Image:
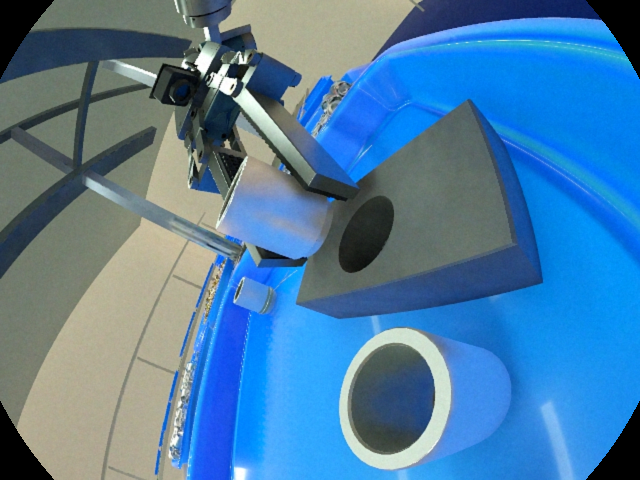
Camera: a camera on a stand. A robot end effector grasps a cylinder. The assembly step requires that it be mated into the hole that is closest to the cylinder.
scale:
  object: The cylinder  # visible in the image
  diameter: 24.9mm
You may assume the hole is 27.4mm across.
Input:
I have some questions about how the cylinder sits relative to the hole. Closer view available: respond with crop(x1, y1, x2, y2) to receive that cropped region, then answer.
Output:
crop(200, 50, 500, 350)
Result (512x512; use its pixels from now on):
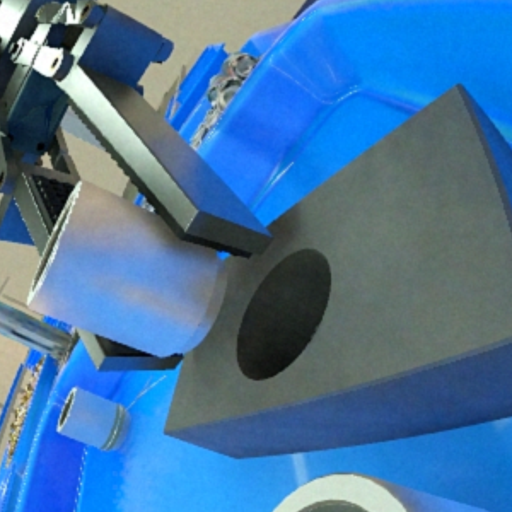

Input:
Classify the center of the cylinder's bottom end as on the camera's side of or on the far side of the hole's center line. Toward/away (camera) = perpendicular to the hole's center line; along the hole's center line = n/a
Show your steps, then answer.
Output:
Leading end at (196, 304), hole at (279, 312)
Gap along the axis ≈ 11.7 mm
Pushed straight in, it lands at (242, 327)
Its miss has a component of 24.6 px away from the camera
Scale that way ≈ 2.31 px/mm
Offset = 24.6 / 2.31 = 10.6 mm
=> far side

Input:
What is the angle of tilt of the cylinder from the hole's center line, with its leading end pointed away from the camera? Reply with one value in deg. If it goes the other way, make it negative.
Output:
6

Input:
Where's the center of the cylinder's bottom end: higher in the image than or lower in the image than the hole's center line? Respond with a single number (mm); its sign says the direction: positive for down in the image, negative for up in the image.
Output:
6.2

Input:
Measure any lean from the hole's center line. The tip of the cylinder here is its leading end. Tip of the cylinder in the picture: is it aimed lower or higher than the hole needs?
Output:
higher

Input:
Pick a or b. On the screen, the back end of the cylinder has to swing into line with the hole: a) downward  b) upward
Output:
b
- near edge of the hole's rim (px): (317, 329)
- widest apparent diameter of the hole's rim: 145 px
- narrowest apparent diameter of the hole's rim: 72 px
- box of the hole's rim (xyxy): [236, 248, 330, 380]
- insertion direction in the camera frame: [0.84, 0.41, 0.36]
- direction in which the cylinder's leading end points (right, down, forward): [0.82, 0.34, 0.46]
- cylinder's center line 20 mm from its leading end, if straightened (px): (107, 259)
